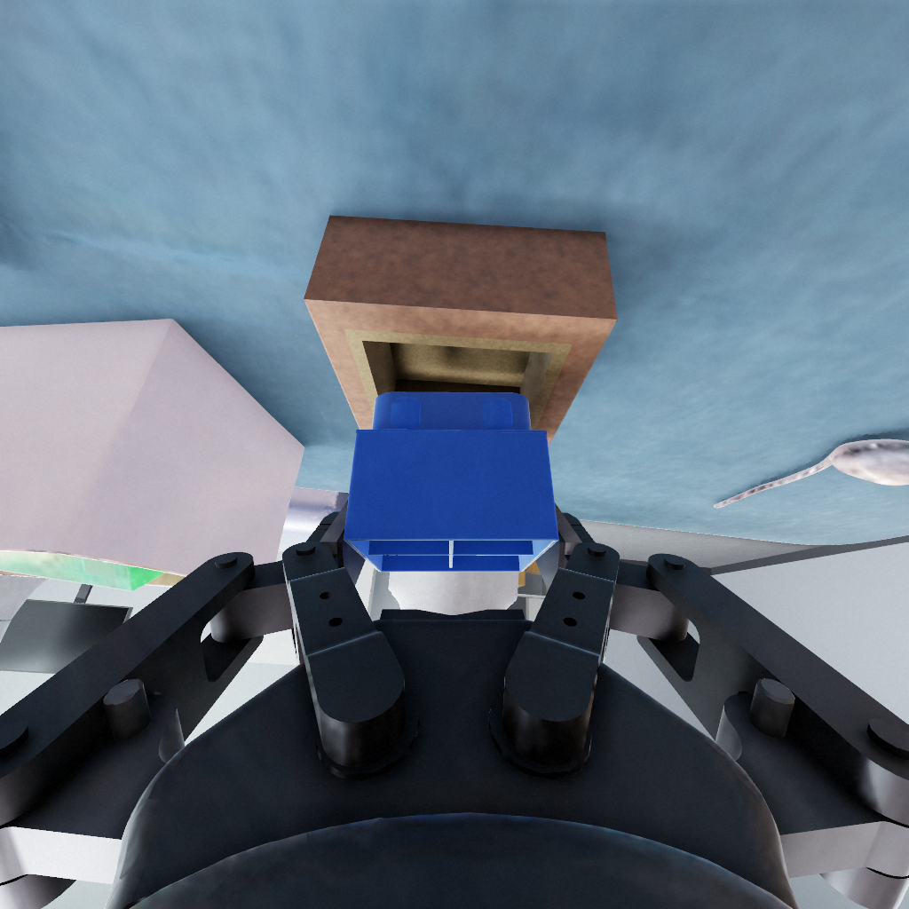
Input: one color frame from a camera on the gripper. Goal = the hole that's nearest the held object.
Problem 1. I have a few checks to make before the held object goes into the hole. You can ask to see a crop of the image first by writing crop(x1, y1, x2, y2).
crop(230, 240, 640, 650)
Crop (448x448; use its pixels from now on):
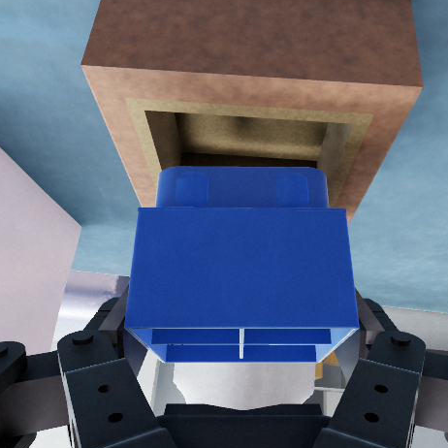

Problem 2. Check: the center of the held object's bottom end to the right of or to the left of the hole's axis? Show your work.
Leading end at [242, 208], hole at [246, 174]
Gap along the axis ≈ 12.9 mm
Pushed straight in, it lands at [244, 179]
Its miss has a component of 1.7 px to the left
Scale that way ≈ 2.51 px/mm
Offset = 1.7 / 2.51 = 0.7 mm
So: Left

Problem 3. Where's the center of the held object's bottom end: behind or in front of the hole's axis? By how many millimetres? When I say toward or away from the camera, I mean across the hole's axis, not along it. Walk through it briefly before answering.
Leading end at [242, 208], hole at [246, 174]
Gap along the axis ≈ 12.9 mm
Pushed straight in, it lands at [244, 179]
Its miss has a component of 5.8 px away from the viewer
Scale that way ≈ 1.35 px/mm
Offset = 5.8 / 1.35 = 4.3 mm
So: Behind, 4.3 mm

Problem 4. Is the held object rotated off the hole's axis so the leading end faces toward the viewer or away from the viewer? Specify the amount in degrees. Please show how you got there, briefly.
If it were straight, the held object would be seen about 62° from end-on
It's seen about 61° from end-on
Its back end leans 62 - 61 = 1° toward the viewer, so its leading end points away from the viewer
So: Away, 1°
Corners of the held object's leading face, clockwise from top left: [154, 165], [330, 166], [305, 238], [177, 238]
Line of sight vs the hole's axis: 57°
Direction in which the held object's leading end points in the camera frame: [0.00, -0.91, 0.42]
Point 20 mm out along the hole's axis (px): [242, 219]
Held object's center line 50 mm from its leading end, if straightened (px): [231, 336]
